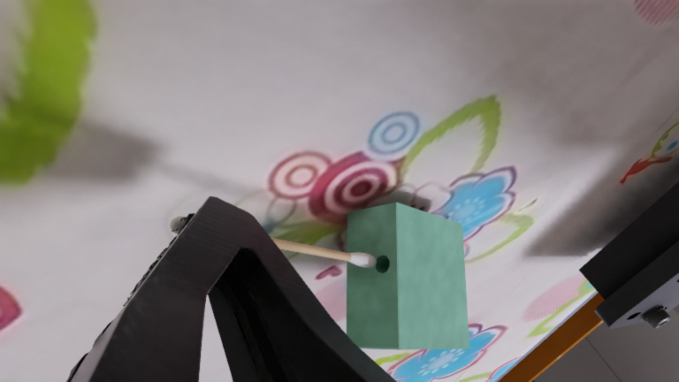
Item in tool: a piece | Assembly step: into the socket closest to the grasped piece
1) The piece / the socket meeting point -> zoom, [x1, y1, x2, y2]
[300, 200, 410, 310]
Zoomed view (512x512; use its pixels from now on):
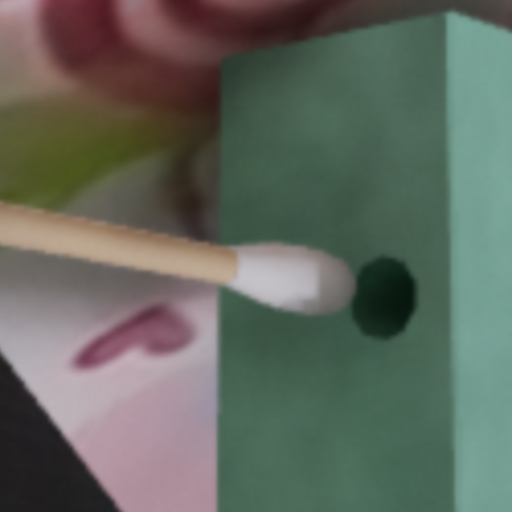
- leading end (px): [347, 288]
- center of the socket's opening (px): [383, 298]
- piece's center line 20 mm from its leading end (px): [134, 247]
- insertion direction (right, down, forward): [0.67, 0.21, 0.71]
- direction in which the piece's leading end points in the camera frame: [0.66, 0.22, 0.72]
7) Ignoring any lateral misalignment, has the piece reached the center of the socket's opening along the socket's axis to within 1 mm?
yes
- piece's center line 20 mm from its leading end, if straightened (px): [131, 248]
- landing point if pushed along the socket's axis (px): [349, 289]
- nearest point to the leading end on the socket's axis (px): [381, 297]
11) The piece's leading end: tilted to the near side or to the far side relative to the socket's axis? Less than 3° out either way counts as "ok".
ok
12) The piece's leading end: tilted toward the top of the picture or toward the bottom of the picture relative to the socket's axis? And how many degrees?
0°
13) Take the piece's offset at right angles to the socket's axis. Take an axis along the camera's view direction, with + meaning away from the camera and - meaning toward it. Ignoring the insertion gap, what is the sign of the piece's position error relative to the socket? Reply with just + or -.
+
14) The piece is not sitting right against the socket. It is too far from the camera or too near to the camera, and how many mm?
Too far from the camera, by 2.8 mm.
